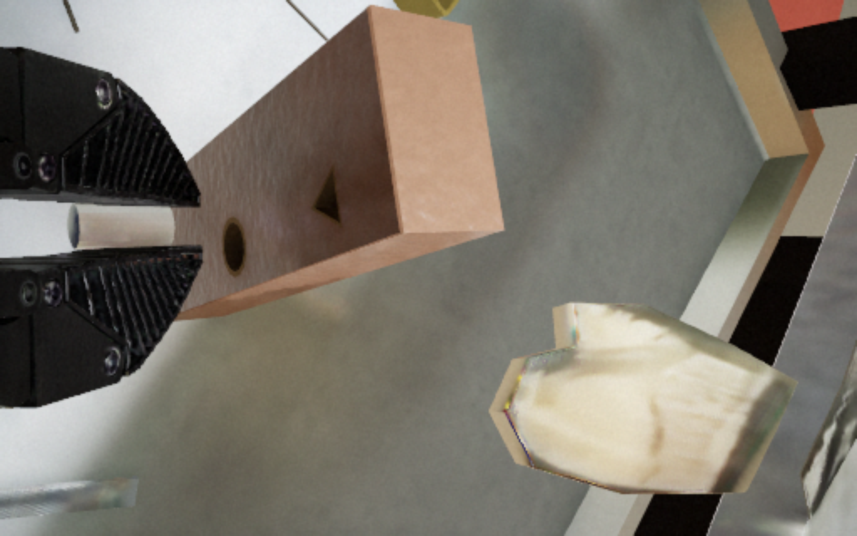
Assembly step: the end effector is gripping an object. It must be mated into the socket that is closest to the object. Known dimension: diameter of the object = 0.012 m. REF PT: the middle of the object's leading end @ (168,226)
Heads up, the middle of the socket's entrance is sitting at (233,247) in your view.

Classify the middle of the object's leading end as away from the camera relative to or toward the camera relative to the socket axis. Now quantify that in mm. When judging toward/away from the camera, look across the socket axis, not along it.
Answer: away, 1.8 mm
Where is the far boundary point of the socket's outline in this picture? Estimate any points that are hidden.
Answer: (224,247)
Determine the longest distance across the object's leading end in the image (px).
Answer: 42 px
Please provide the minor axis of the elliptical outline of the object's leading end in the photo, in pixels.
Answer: 15 px
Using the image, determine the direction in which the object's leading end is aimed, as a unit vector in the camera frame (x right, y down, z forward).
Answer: [0.77, -0.04, 0.64]
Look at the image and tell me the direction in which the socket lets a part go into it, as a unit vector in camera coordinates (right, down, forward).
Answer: [0.78, -0.06, 0.62]
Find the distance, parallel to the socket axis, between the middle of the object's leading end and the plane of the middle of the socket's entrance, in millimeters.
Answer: 18.3 mm
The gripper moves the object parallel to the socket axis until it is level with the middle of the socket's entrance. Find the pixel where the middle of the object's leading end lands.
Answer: (230,225)
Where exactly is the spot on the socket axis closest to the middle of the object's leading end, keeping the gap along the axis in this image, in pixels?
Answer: (172,249)
